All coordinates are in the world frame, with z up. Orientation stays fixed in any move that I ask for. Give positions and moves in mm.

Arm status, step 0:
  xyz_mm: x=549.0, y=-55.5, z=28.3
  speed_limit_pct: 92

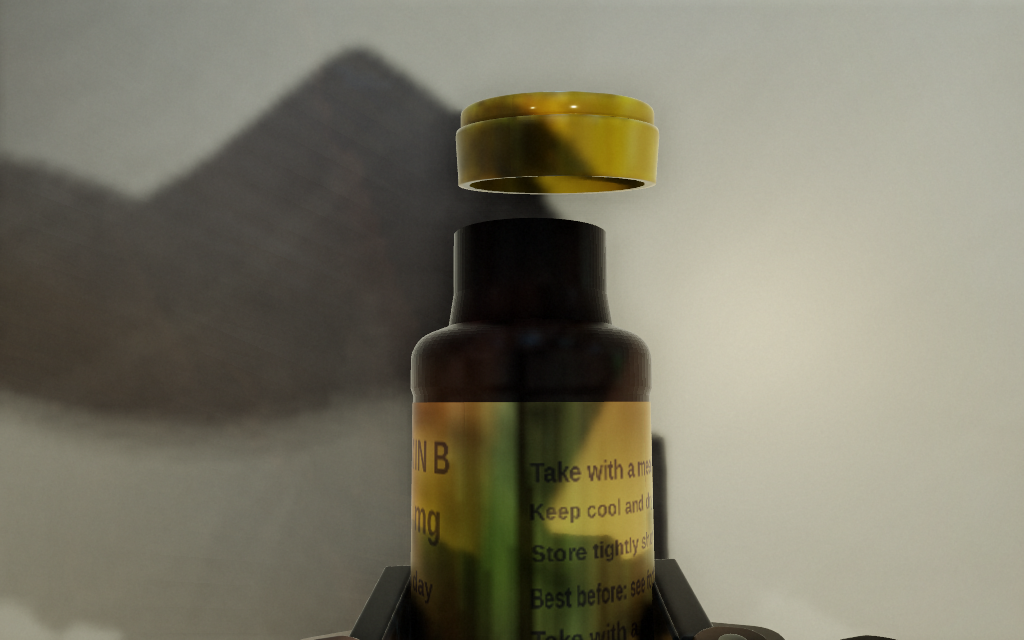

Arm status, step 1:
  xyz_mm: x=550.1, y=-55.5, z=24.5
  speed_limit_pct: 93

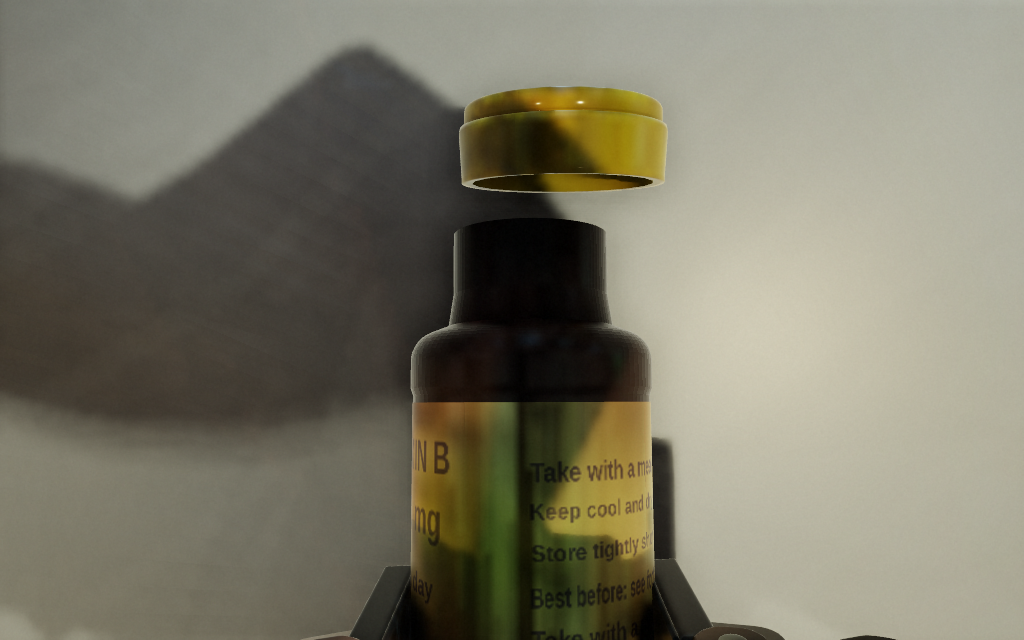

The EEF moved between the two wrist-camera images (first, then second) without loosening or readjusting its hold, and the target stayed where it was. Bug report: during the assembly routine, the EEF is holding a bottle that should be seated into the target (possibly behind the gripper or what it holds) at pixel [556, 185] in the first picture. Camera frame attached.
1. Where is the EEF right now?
x=550.1, y=-55.5, z=24.5

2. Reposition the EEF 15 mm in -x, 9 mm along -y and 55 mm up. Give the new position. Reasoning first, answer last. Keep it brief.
Now at x=550.1, y=-55.5, z=24.5
Move by x=-15.0, y=-9.0, z=55.0
x: 550.1 - 15.0 = 535.1
y: -55.5 - 9.0 = -64.5
z: 24.5 + 55.0 = 79.5
So: x=535.1, y=-64.5, z=79.5
